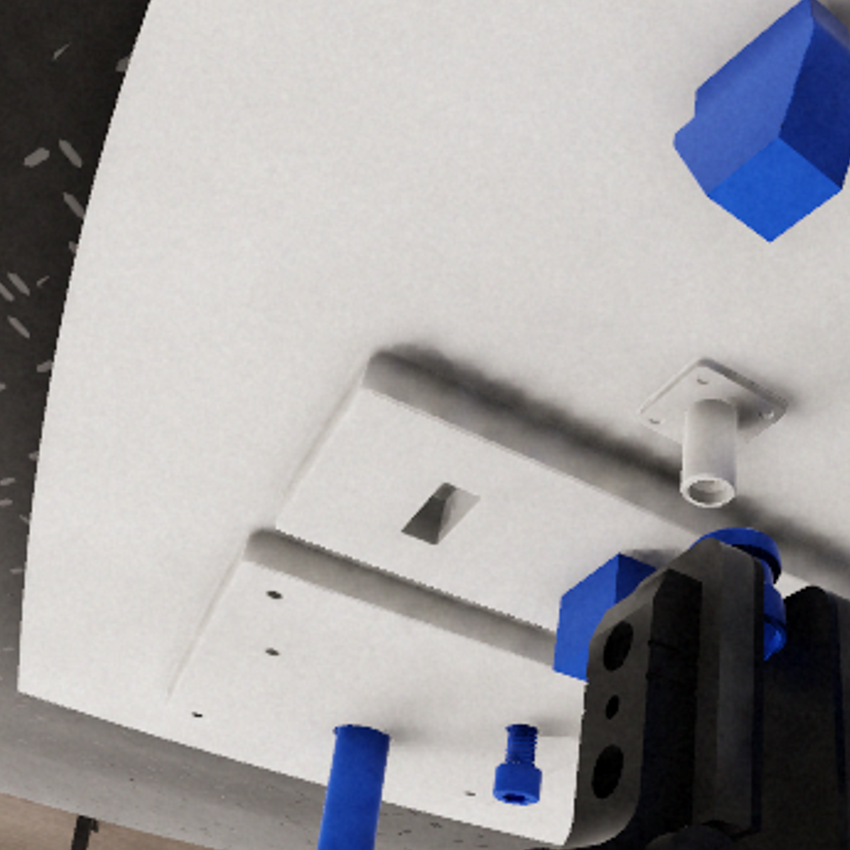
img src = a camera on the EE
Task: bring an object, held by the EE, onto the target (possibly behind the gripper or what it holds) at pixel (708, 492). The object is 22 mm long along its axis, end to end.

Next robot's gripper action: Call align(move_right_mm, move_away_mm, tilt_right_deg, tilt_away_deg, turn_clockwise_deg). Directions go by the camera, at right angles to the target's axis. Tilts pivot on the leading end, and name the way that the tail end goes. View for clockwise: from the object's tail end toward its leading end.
align(-3.7, 1.8, -6, 7, 0)
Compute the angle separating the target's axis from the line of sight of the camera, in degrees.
54°
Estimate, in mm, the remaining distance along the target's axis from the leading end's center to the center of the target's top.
12 mm
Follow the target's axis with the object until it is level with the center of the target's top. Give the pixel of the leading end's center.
(733, 485)
